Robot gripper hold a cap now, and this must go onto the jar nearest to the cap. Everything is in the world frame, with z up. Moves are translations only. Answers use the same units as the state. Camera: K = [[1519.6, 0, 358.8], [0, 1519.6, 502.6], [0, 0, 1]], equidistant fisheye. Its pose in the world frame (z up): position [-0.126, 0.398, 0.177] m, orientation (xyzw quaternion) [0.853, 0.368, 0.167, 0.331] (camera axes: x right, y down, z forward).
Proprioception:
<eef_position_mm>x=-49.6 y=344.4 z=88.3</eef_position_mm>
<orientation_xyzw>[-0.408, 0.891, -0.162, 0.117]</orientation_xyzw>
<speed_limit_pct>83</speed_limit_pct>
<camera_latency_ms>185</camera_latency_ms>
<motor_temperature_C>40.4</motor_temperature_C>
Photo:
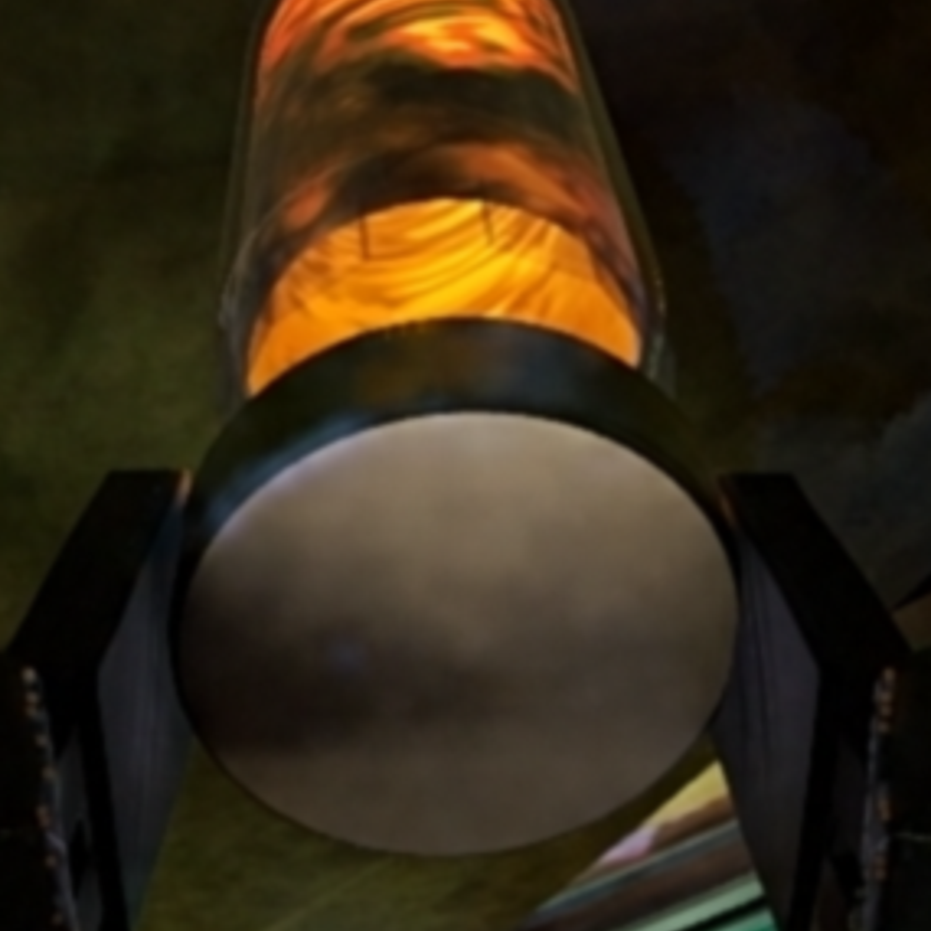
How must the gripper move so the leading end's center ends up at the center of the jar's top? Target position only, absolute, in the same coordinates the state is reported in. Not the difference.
x=-52.7 y=348.0 z=77.3
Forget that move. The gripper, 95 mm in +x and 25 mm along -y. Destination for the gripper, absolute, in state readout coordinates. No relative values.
x=45.4 y=319.4 z=88.3
